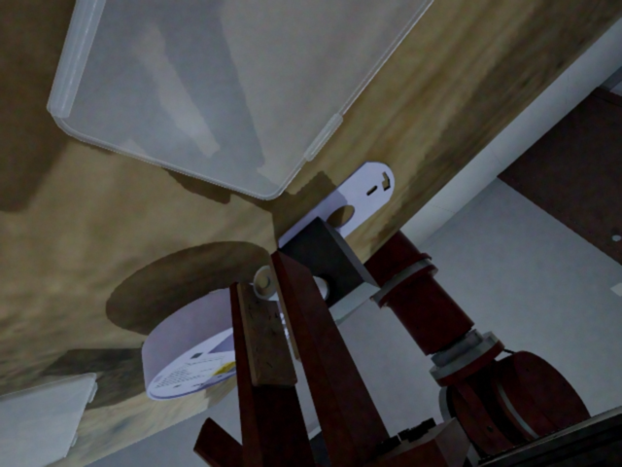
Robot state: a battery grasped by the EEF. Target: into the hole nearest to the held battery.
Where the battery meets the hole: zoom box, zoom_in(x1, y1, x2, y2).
zoom_in(270, 230, 370, 330)
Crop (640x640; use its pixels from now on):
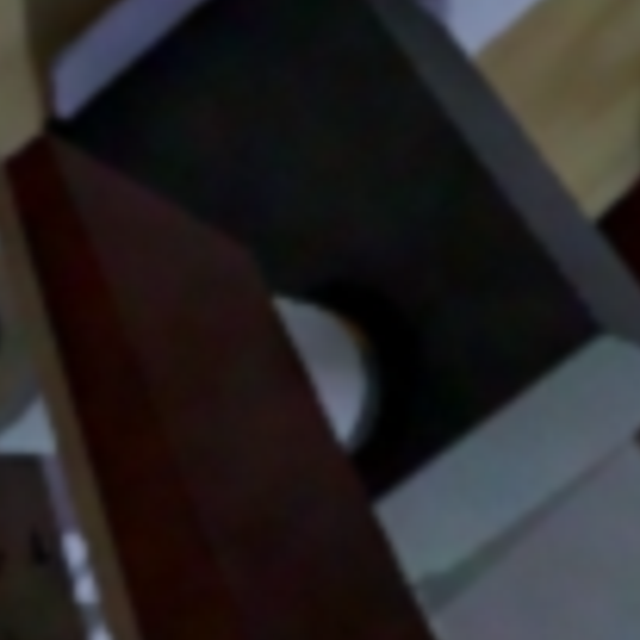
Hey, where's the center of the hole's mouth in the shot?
(340, 361)
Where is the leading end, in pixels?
(311, 387)
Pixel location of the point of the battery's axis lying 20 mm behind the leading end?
(196, 370)
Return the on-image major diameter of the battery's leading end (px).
161
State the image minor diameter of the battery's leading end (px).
139
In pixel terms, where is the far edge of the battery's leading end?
(245, 371)
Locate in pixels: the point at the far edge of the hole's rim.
(269, 345)
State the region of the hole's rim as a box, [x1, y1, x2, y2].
[267, 279, 416, 446]
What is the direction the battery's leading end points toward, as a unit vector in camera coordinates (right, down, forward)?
[0.48, 0.26, 0.84]
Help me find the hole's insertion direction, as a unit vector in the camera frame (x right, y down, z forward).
[0.46, 0.28, 0.84]
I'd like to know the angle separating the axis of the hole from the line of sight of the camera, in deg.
25
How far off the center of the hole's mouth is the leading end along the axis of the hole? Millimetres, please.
4.5 mm
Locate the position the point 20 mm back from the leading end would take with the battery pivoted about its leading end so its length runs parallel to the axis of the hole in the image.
(203, 364)
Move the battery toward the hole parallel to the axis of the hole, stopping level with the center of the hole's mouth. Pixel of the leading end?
(332, 392)
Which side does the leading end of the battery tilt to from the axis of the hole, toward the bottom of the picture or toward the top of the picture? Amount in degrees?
2° up
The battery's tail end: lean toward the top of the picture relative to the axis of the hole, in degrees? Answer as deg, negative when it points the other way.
-2
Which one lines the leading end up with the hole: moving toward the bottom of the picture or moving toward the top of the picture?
Up
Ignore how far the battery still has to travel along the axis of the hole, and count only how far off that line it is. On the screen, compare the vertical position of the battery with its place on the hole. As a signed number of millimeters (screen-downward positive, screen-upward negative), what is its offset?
+2.8 mm
